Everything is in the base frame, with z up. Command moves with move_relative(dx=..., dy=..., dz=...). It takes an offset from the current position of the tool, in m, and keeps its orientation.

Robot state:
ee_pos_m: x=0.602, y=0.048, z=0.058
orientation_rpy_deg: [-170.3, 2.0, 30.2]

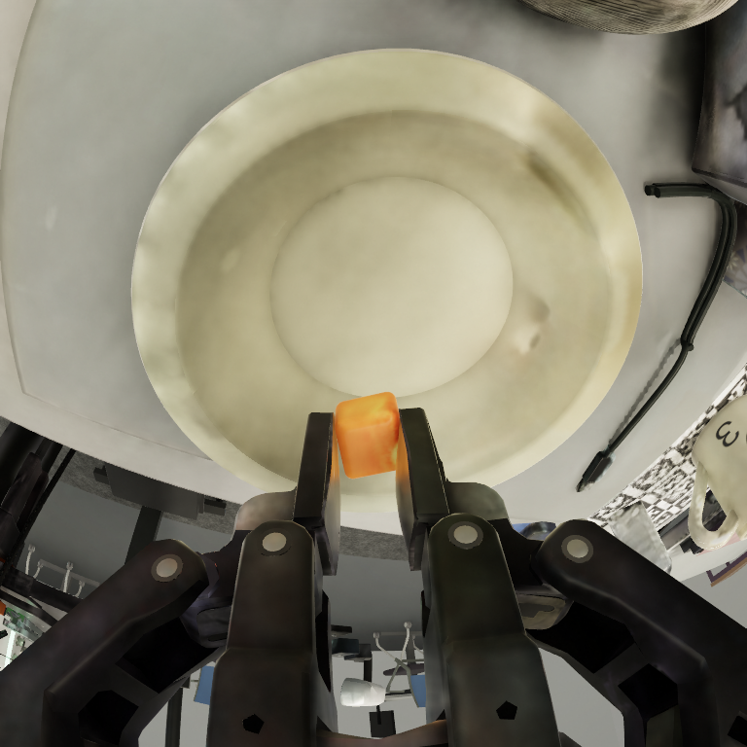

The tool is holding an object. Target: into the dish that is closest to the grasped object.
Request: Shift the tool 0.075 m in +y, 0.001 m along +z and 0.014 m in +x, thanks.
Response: move_relative(dx=0.014, dy=0.075, dz=0.001)
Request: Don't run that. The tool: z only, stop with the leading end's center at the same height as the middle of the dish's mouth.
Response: move_relative(dx=0.000, dy=0.000, dz=-0.009)
